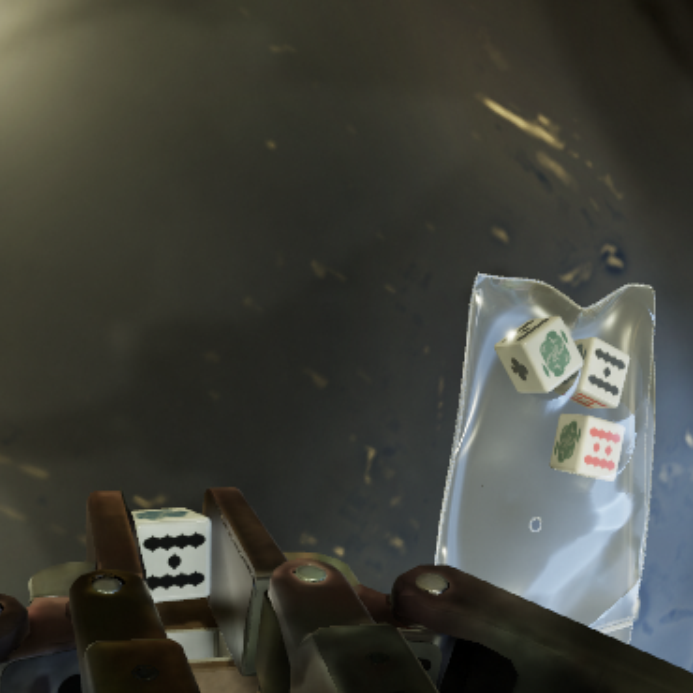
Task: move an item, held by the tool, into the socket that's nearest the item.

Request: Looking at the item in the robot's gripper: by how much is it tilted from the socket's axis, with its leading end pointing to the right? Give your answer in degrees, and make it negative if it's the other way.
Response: 0
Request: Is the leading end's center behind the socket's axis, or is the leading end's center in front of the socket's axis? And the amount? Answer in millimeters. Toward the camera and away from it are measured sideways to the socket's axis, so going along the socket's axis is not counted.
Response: 4 mm behind
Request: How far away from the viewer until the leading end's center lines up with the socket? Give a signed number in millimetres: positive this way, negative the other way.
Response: -4
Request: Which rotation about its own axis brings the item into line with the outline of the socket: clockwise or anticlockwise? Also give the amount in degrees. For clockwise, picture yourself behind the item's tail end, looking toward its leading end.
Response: 9° clockwise
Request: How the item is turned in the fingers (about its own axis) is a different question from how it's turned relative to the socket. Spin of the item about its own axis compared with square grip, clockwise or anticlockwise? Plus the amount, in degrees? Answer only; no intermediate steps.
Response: 8° anticlockwise
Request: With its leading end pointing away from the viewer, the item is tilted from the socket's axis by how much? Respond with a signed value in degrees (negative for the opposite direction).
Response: 0
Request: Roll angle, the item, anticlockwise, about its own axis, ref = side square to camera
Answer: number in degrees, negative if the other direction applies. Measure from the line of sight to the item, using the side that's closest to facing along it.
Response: 17
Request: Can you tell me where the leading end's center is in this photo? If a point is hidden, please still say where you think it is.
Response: (161, 592)
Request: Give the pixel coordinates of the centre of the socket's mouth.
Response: (183, 645)
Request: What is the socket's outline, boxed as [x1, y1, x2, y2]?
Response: [133, 630, 238, 661]
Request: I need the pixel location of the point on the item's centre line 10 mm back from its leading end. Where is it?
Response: (161, 543)
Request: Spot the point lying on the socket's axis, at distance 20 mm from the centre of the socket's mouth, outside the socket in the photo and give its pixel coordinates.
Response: (184, 545)
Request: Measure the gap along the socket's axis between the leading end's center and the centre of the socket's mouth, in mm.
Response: 10
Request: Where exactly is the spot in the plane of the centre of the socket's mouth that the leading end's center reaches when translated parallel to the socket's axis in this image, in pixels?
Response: (161, 640)
